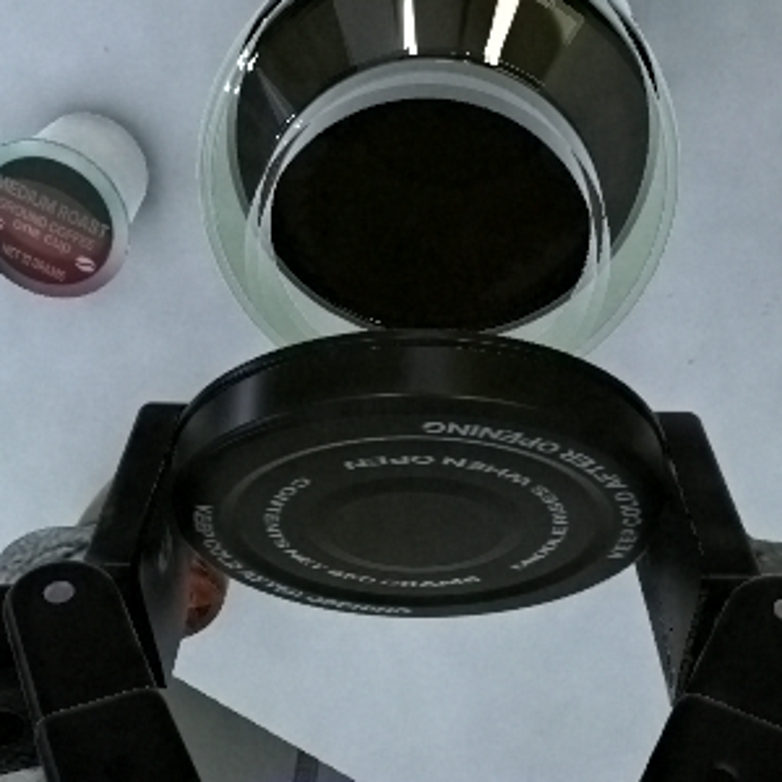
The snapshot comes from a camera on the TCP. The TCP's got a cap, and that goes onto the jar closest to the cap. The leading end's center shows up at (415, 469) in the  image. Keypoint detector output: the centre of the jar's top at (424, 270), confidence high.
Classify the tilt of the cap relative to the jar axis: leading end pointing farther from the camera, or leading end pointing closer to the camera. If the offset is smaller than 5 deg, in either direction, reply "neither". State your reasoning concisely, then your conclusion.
If it were straight, the cap would be seen about 35° from end-on
It's seen about 62° from end-on
Its tail end leans 62 - 35 = 27° farther from the camera, so its leading end points closer to the camera
Answer: closer
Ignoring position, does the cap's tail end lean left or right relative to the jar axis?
right
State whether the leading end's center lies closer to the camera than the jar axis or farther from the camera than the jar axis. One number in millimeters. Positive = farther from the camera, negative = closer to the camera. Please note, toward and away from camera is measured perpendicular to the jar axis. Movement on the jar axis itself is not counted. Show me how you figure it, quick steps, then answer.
Leading end at (415, 469), jar at (424, 270)
Gap along the axis ≈ 42.2 mm
Pushed straight on, it lands at (429, 327)
Its miss has a component of 56.7 px farther from the camera
Scale that way ≈ 5.43 px/mm
Offset = 56.7 / 5.43 = 10.4 mm
Answer: 10.4
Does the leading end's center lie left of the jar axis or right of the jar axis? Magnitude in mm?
1.9 mm right
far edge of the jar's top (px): (407, 424)
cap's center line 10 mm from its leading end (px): (414, 534)
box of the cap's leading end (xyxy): [171, 325, 663, 565]
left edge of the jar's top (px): (242, 252)
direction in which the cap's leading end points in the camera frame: [0.03, -0.89, 0.46]
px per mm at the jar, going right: 6.1
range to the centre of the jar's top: 18.3 cm
